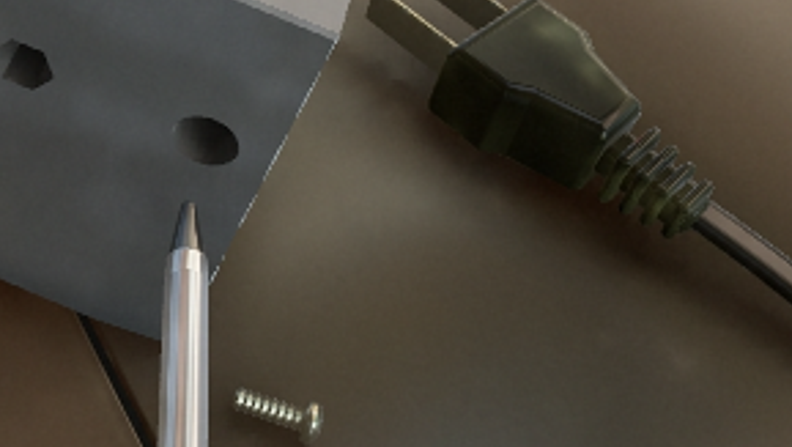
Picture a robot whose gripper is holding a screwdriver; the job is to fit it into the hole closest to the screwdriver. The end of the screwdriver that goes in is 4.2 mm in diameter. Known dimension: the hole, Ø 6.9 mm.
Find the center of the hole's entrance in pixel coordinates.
(205, 141)

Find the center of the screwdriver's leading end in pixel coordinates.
(187, 204)

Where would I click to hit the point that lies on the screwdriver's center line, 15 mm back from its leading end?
(185, 332)

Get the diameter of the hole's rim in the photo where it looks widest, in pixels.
70

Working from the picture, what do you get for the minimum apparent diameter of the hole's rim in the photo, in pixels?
46

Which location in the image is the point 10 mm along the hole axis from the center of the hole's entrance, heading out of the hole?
(177, 217)

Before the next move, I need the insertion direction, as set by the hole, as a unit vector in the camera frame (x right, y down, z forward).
[0.28, -0.61, 0.74]

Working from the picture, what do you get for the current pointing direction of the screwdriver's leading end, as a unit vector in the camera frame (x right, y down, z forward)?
[0.02, -0.63, 0.78]

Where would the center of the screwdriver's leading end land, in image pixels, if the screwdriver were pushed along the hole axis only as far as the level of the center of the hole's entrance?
(199, 173)

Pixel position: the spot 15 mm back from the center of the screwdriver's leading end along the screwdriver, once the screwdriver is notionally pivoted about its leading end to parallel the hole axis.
(143, 327)

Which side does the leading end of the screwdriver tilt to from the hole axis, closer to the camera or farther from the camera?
Farther

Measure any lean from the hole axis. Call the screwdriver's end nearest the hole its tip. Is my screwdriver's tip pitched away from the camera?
Yes.

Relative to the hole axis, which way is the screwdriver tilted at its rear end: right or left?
Right

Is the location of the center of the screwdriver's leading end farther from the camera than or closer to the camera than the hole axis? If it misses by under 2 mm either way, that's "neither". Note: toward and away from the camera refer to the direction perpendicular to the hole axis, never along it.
Farther

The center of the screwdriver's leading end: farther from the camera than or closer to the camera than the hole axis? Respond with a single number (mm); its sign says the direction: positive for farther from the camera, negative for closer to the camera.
5.0
